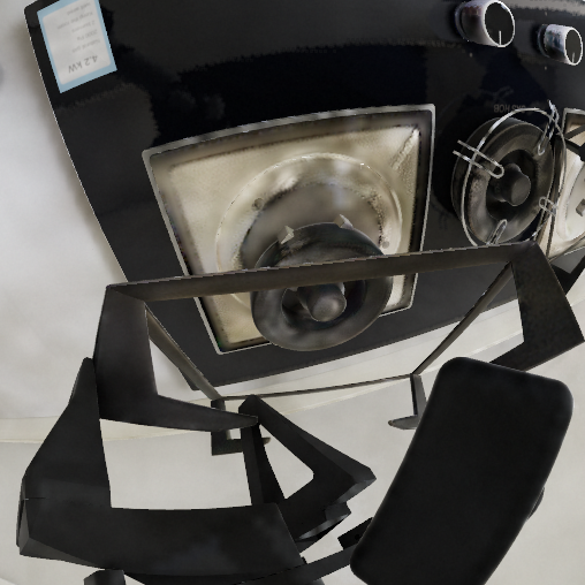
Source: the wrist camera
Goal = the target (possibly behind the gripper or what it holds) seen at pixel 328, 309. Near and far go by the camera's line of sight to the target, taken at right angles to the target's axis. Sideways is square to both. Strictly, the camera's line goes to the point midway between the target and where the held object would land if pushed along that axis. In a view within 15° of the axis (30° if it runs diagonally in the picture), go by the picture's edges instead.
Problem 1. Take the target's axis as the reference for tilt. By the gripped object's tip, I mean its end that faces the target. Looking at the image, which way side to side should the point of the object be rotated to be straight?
Left

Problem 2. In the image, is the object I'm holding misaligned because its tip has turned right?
Yes

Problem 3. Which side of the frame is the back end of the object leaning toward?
Left

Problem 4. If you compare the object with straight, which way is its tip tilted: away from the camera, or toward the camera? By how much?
Toward the camera, 14 degrees

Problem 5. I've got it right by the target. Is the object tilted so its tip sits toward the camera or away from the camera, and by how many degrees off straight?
Tip toward the camera, 14°

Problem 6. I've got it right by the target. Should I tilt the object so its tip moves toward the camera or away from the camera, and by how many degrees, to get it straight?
Tip away from the camera, 14°

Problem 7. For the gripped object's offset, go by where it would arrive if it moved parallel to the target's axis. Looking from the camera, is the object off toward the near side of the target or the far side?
Near side

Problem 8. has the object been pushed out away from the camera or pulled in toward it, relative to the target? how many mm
pulled in toward the camera, 8.4 mm

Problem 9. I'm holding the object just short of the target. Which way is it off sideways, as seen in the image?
Left.

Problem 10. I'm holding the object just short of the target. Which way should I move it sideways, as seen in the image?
Right.
